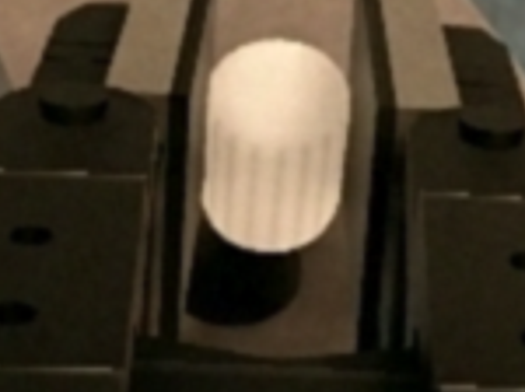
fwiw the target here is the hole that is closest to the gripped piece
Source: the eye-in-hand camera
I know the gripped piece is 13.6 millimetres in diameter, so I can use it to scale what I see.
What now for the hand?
Swing the gripped piece's tail end 7° away from the viewer, pivoting on its leading end. Move the gripped piece 3.3 mm to the left and 4.1 mm toward the viewer. Then slide it straight in.
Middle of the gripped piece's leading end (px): (269, 202)
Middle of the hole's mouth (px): (230, 269)
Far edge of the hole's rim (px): (235, 214)
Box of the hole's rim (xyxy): [158, 215, 302, 326]
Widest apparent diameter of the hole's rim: 144 px
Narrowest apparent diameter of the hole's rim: 110 px
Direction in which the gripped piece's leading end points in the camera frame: [-0.10, 0.67, 0.73]
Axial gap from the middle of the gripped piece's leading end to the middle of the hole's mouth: 5.8 mm
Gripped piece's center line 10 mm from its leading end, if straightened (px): (275, 132)
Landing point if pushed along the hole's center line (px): (265, 240)
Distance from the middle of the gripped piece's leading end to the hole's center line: 5.3 mm
